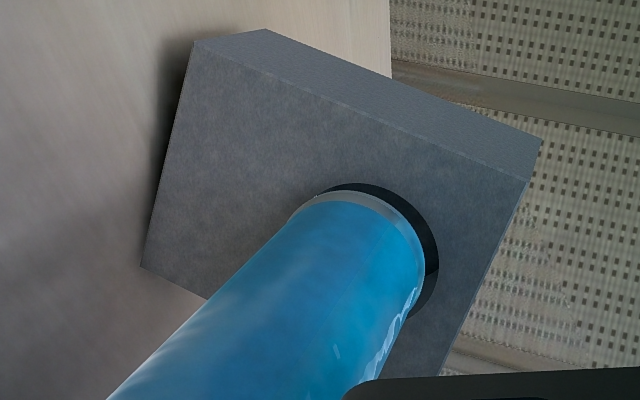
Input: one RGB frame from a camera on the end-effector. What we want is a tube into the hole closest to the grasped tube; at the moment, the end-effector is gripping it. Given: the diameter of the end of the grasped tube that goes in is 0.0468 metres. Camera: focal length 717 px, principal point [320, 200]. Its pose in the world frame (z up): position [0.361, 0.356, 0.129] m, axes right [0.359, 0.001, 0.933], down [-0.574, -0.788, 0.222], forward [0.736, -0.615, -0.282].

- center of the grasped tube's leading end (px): [353, 258]
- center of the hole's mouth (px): [362, 257]
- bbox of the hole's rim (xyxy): [290, 183, 438, 327]
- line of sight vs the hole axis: 27 degrees
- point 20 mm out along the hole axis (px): [342, 281]
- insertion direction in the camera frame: [0.34, -0.29, 0.90]
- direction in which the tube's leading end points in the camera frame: [0.33, -0.34, 0.88]
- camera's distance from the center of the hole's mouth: 22.9 cm
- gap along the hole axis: 0.29 cm
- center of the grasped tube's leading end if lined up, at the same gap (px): [359, 260]
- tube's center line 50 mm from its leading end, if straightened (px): [294, 329]
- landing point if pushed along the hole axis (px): [356, 254]
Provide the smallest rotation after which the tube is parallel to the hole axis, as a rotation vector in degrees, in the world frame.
[0, -1, -3]
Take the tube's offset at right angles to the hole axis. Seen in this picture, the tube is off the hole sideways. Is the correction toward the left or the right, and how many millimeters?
Toward the right, 2.1 mm
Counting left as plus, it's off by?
2.1 mm
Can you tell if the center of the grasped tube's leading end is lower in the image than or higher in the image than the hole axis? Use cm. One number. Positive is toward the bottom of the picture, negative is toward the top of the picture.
-0.06
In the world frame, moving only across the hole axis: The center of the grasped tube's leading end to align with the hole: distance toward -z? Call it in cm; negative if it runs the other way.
-0.21
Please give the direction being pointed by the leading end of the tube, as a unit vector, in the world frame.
[0.96, -0.28, -0.01]
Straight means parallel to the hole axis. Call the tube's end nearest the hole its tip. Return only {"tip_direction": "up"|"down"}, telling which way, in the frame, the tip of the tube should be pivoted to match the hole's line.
{"tip_direction": "down"}
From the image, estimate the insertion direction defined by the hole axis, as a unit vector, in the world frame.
[0.95, -0.33, 0.00]
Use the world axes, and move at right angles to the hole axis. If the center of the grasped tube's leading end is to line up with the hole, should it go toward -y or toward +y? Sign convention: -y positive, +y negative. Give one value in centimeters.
+0.03
